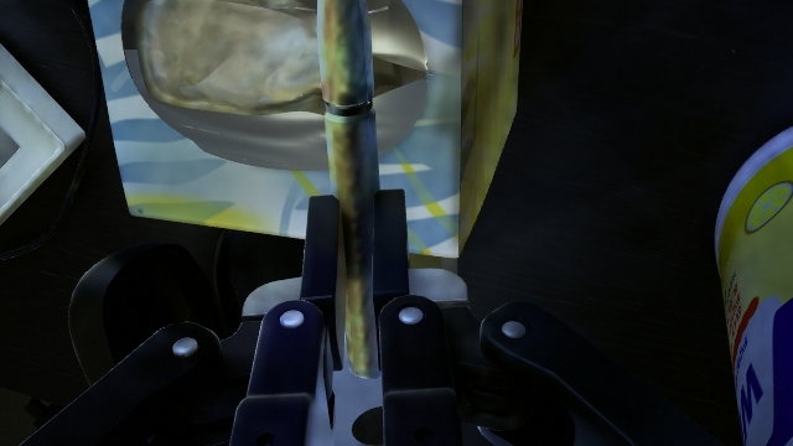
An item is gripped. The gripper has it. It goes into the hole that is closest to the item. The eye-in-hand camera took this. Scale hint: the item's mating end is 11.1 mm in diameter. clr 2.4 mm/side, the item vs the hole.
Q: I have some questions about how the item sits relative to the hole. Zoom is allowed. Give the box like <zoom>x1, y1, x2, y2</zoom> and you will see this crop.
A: <zoom>260, 146, 560, 446</zoom>
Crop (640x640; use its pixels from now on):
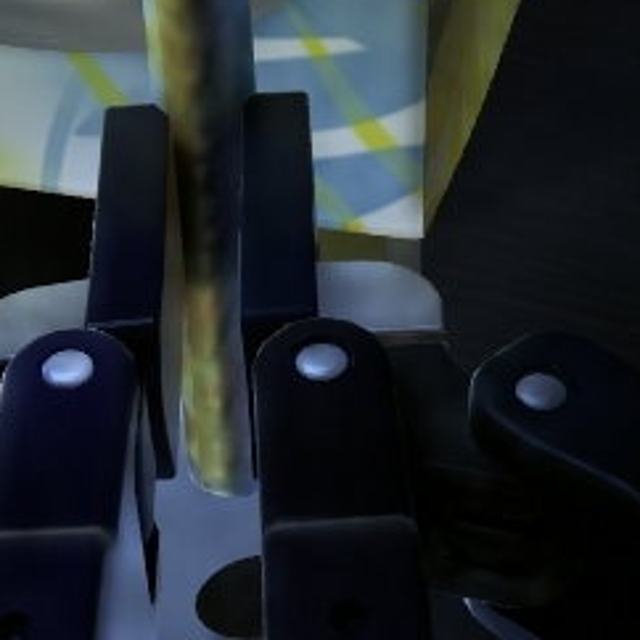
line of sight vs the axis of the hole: 52 degrees

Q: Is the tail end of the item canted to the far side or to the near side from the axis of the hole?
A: near side

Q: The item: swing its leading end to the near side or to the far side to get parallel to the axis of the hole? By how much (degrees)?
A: 7 degrees to the near side
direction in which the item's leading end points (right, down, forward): [0.04, 0.86, 0.52]
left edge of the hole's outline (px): (195, 610)

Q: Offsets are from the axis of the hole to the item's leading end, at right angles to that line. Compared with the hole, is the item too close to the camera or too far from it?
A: Too far

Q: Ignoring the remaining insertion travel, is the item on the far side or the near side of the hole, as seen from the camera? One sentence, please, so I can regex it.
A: It is on the far side.
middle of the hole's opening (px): (257, 595)
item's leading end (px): (234, 472)
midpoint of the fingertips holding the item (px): (211, 172)
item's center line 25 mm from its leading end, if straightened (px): (195, 297)
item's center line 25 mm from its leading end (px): (221, 306)
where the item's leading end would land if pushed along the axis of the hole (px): (258, 580)

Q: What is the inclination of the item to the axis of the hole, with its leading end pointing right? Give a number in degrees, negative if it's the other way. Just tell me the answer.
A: -6

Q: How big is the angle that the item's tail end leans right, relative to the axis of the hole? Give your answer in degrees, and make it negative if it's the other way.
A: 6
